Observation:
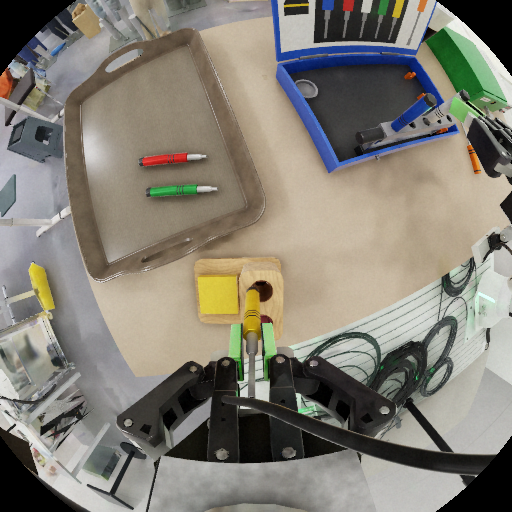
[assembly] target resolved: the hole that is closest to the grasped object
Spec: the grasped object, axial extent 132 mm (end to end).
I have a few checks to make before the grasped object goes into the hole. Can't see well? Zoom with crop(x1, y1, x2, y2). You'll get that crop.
crop(210, 240, 310, 340)
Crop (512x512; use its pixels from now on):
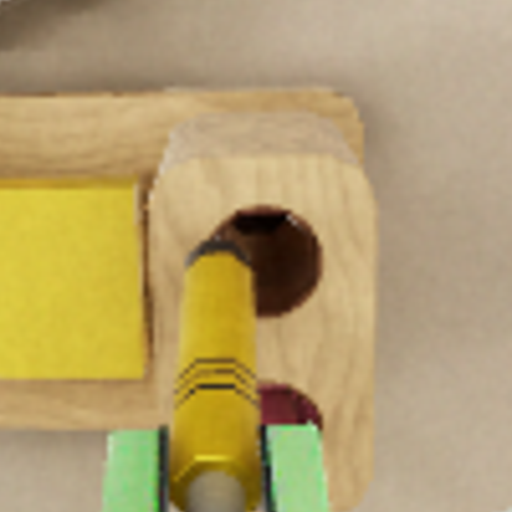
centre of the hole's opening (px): (263, 263)
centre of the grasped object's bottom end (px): (218, 266)
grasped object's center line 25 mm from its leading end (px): (217, 326)
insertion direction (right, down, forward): [-0.01, -0.12, 0.99]
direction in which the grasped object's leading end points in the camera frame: [-0.01, -0.27, 0.96]
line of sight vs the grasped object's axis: 25.4°
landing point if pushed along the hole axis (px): (218, 262)
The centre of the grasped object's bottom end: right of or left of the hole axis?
left
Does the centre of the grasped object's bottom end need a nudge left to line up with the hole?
no
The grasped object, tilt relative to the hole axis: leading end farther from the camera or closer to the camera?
closer
